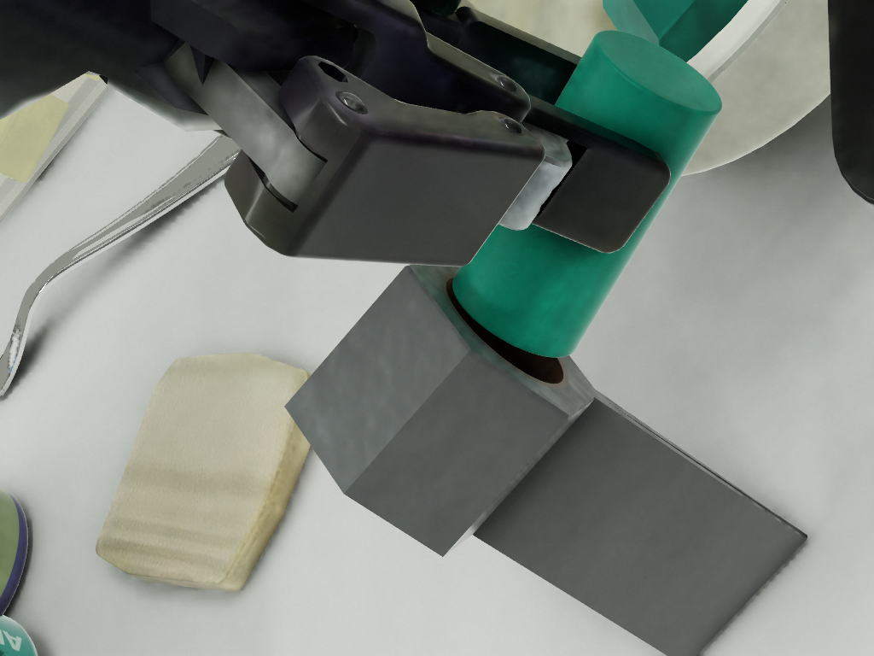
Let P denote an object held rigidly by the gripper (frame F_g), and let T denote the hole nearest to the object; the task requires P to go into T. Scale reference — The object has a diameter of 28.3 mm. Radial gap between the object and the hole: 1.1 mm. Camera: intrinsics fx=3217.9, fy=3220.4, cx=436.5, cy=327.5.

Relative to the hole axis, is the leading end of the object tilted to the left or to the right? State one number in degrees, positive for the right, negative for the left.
+10

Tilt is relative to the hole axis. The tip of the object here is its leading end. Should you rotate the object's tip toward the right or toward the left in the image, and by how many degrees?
Toward the left, 10°

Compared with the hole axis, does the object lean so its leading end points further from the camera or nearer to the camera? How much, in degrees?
7° further

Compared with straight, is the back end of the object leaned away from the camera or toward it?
Toward the camera
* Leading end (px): [513, 315]
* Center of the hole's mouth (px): [505, 330]
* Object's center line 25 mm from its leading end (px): [573, 214]
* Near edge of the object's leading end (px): [496, 337]
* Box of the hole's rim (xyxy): [446, 277, 563, 383]
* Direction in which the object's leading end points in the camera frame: [-0.46, 0.79, 0.40]
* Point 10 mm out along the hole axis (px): [536, 294]
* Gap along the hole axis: 4 mm
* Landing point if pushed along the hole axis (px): [502, 328]
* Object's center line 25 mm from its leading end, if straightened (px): [594, 224]
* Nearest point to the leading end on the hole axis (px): [516, 317]
